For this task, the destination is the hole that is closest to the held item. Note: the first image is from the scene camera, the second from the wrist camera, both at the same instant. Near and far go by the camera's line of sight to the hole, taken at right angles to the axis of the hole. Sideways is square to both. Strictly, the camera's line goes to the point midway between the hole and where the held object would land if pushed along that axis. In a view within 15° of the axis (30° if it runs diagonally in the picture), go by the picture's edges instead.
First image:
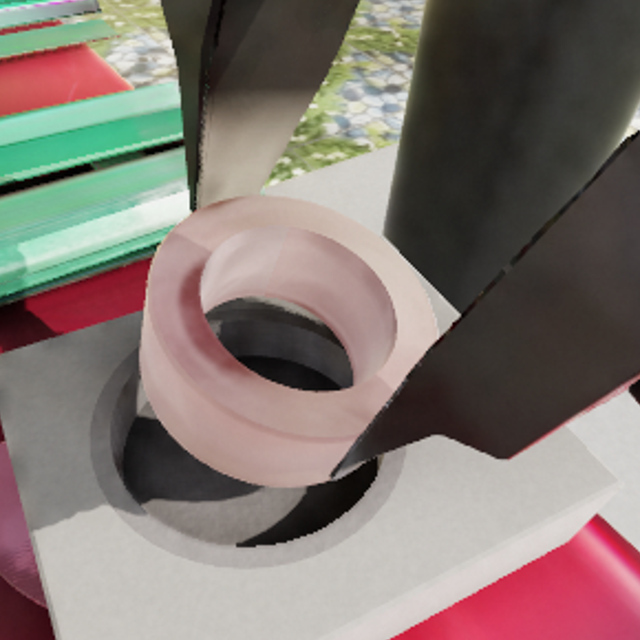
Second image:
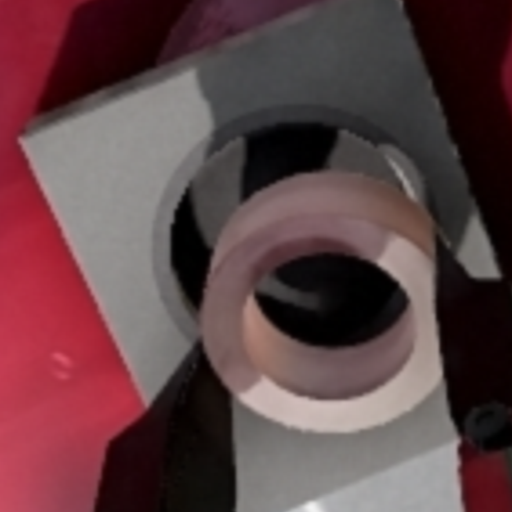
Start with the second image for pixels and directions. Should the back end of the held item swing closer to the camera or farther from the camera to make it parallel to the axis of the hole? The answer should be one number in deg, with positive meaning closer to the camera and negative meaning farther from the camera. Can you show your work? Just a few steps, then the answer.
Leading end at (331, 279)
10 mm back along its center line: (330, 308)
If it were straight, that would be at (339, 295)
The difference has a component of 8.3 px farther from the camera
At about 5.67 px/mm, that's 8.3 / 5.67 = 1.5 mm
Its back end leans asin(1.5 / 10) = 9° that way, so its leading end points closer to the camera
Answer: 9
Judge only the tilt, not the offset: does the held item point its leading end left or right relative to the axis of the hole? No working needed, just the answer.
Right
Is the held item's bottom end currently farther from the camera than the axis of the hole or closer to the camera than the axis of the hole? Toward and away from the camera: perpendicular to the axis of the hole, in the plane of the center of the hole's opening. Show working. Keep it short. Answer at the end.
The second image: leading end at (331, 279), hole at (298, 248)
The first image: leading end at (272, 365), hole at (249, 417)
Let g be the gap along the axis, d the offset away from the second image's camera, and s the offset to the right in the second image
s ≈ 2.9 mm
In the second image it looks 7.3 mm out along the axis: 0.27 g + 0.96 d - 0.02 s = 7.3
In the first image it looks 8.2 mm out along the axis: 0.59 g + 0.36 d + 0.72 s = 8.2
Solving: g = 6.9 mm, d = 5.7 mm
Answer: Farther
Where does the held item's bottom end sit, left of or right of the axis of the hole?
Right
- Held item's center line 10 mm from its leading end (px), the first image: (289, 330)
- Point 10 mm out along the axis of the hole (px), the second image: (305, 263)
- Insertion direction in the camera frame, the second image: [-0.13, -0.26, 0.96]
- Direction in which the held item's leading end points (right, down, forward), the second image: [0.03, -0.48, 0.88]
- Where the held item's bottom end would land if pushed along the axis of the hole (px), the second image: (326, 269)
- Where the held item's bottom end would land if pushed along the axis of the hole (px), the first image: (271, 392)
